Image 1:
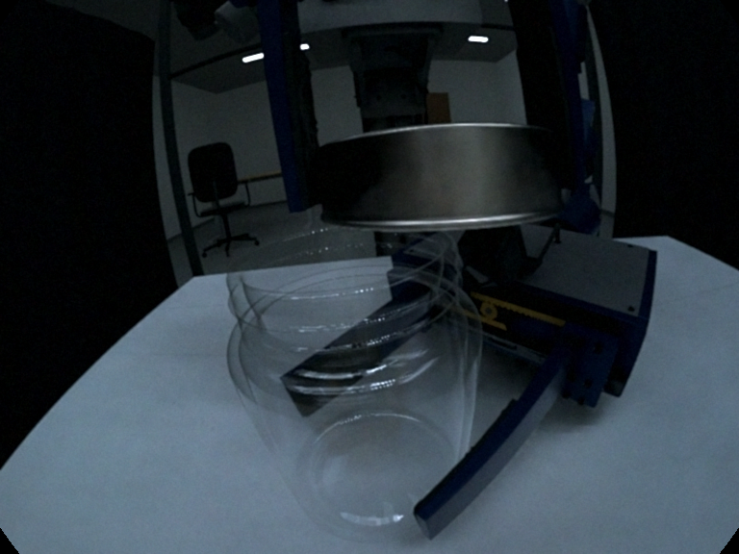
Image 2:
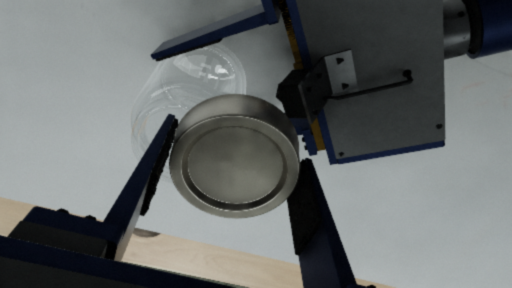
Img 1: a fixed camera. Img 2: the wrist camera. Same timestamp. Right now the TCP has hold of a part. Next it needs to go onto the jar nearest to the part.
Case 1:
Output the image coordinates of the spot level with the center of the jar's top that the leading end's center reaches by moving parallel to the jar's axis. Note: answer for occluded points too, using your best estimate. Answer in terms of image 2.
[236, 145]
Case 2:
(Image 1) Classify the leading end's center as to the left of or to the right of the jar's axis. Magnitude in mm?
right, 30 mm
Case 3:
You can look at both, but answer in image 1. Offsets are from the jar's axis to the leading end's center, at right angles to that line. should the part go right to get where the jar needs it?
no
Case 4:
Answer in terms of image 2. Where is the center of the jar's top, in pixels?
[181, 149]
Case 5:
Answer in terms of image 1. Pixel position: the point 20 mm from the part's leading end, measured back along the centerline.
[436, 139]
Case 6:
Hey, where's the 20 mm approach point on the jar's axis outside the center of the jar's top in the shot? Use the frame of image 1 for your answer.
[329, 169]
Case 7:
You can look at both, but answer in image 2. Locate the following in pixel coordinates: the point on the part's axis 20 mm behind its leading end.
[235, 171]
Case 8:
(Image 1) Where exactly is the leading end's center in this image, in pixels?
[442, 204]
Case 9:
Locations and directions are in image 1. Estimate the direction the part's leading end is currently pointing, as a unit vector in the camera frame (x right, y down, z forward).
[0.12, 0.93, 0.35]
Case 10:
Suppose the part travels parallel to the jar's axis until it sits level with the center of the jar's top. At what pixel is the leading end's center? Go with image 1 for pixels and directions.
[442, 223]
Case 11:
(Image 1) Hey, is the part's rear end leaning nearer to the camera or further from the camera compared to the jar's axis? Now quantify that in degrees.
further, 1°
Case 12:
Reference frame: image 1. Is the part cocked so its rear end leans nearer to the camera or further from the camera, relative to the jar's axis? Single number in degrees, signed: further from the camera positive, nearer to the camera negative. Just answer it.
+1
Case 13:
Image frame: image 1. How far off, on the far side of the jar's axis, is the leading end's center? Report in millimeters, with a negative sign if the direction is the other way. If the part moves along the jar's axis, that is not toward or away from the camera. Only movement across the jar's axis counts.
+16
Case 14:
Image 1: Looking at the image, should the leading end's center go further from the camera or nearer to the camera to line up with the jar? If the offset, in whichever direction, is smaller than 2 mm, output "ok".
nearer
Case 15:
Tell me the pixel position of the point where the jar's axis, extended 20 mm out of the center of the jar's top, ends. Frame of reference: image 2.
[175, 169]
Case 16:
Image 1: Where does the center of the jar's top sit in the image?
[339, 245]
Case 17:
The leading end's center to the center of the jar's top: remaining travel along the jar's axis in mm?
6 mm
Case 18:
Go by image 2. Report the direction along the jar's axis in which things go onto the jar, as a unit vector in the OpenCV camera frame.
[-0.01, -0.57, 0.82]
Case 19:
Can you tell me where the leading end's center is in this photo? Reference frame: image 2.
[236, 150]
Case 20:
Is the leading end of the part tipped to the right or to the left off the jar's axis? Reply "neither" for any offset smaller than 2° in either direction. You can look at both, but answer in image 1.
neither
